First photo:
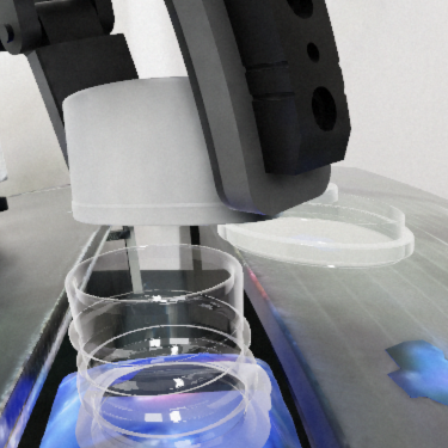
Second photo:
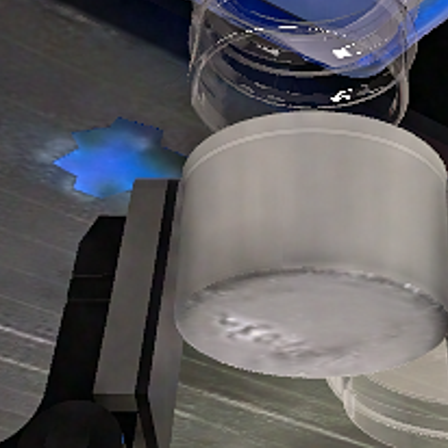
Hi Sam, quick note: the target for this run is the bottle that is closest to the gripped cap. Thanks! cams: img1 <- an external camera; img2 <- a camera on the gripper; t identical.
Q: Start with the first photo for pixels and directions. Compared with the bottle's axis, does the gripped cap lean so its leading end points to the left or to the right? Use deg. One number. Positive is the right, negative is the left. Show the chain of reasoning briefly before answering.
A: Leading end at (178, 209)
20 mm back along its center line: (170, 109)
If it were straight, that would be at (164, 109)
The difference has a component of 6.0 px to the right
At about 5.39 px/mm, that's 6.0 / 5.39 = 1.1 mm
Its rear end leans asin(1.1 / 20) = 3° that way, so its leading end points to the left
=> -3

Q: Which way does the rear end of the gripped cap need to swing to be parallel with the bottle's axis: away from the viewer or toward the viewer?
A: Toward

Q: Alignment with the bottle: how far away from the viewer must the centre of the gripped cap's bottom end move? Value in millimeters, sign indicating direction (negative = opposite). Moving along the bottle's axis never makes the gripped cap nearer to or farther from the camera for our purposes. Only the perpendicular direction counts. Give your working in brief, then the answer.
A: The first photo: leading end at (178, 209), bottle at (152, 265)
The second photo: leading end at (314, 184), bottle at (297, 100)
Let g be the gap along the axis, d the offset away from the first photo's camera, and s the offset to the right in the first photo
s ≈ 6.1 mm
In the first photo it looks 10.7 mm out along the axis: 0.95 g + 0.3 d - 0.01 s = 10.7
In the second photo it looks 3.2 mm across the axis (right is positive): 0.82 d - 0.57 s = 3.2
Solving: g = 8.8 mm, d = 8.1 mm
=> -8.1

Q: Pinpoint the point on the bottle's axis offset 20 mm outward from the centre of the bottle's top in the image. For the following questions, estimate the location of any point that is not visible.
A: (137, 159)

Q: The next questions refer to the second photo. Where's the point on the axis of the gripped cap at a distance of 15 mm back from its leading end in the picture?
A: (313, 274)

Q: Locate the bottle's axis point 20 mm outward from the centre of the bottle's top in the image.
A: (292, 211)

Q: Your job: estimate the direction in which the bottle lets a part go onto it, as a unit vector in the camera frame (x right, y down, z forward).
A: [0.03, -0.73, 0.68]

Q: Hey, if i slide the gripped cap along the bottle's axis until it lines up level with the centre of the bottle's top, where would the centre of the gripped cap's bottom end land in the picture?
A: (315, 139)

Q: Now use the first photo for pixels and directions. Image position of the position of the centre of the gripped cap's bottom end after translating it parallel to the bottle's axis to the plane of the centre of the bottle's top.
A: (182, 251)

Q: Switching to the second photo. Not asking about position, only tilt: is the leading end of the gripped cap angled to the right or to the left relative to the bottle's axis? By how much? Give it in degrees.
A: 0°

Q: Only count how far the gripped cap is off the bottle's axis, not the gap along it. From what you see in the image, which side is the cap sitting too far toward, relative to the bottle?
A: The right

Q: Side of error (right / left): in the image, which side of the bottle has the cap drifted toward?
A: Right

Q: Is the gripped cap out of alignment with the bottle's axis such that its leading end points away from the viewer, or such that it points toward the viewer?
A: Toward

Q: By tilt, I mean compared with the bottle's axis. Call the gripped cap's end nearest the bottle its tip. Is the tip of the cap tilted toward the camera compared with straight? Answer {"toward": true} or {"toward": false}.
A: {"toward": true}
